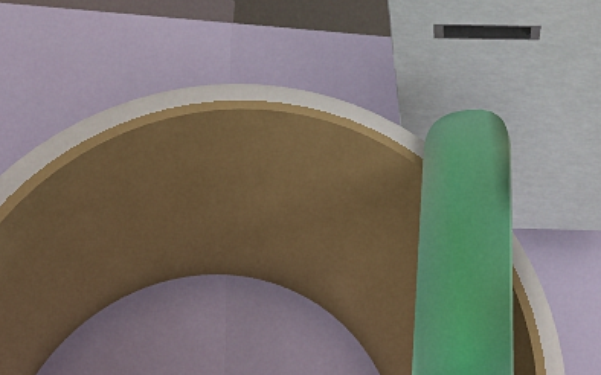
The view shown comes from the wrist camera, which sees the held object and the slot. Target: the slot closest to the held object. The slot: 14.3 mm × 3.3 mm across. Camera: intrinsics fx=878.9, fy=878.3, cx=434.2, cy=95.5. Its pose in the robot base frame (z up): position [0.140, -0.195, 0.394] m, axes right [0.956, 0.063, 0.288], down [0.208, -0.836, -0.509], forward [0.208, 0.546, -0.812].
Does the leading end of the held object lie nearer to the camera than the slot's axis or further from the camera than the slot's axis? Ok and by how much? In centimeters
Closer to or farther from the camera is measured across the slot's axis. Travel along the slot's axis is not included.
0.0 cm

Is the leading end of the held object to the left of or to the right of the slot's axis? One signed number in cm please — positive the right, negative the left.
-0.3

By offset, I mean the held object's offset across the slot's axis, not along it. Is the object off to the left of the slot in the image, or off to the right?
It's off to the left.

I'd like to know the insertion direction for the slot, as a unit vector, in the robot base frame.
[-0.03, 1.00, 0.00]

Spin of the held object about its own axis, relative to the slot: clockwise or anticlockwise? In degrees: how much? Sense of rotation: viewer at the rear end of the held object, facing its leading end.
anticlockwise, 14°

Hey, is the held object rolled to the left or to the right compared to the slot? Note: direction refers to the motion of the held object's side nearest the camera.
left

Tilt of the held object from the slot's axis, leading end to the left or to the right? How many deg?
0°

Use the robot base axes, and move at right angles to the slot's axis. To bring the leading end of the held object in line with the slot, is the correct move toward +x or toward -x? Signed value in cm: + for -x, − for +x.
-0.3

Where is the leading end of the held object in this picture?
(468, 113)

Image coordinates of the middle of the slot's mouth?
(486, 32)

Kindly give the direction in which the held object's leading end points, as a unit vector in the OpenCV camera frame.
[0.04, -0.84, 0.54]

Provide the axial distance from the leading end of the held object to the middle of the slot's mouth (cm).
1.6 cm

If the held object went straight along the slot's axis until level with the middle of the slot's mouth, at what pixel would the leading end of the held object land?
(469, 30)
